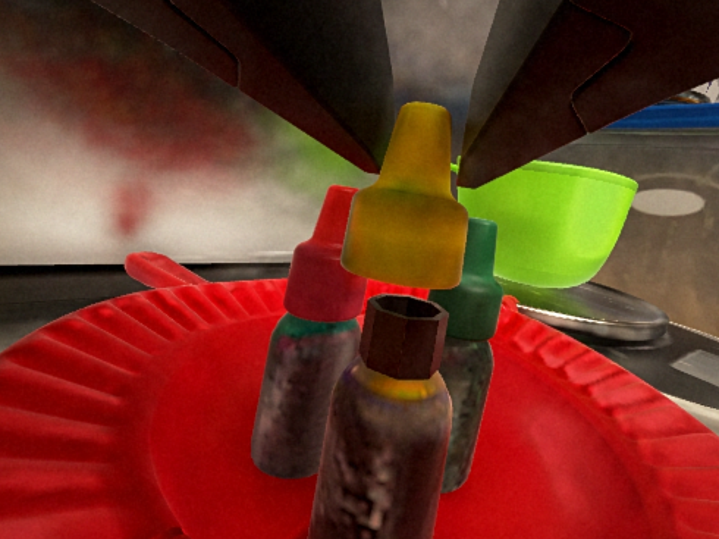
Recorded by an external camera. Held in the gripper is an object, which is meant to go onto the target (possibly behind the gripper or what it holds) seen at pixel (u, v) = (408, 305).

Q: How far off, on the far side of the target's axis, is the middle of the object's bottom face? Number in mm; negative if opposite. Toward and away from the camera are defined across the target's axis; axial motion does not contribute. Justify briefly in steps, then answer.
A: Bottom at (399, 275), target at (408, 305)
Gap along the axis ≈ 7.7 mm
Pushed straight on, it lands at (391, 318)
Its miss has a component of 15.5 px nearer to the camera
Scale that way ≈ 1.62 px/mm
Offset = 15.5 / 1.62 = 9.6 mm
Answer: -9.6
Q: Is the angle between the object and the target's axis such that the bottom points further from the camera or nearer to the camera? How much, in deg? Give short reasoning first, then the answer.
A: If it were straight, the object would be seen about 78° from end-on
It's seen about 80° from end-on
Its rear end leans 80 - 78 = 2° further from the camera, so its bottom points nearer to the camera
Answer: nearer, 2°
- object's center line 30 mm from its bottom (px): (426, 110)
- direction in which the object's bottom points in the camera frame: [-0.16, 0.99, -0.04]
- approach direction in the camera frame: [-0.17, 0.99, 0.00]
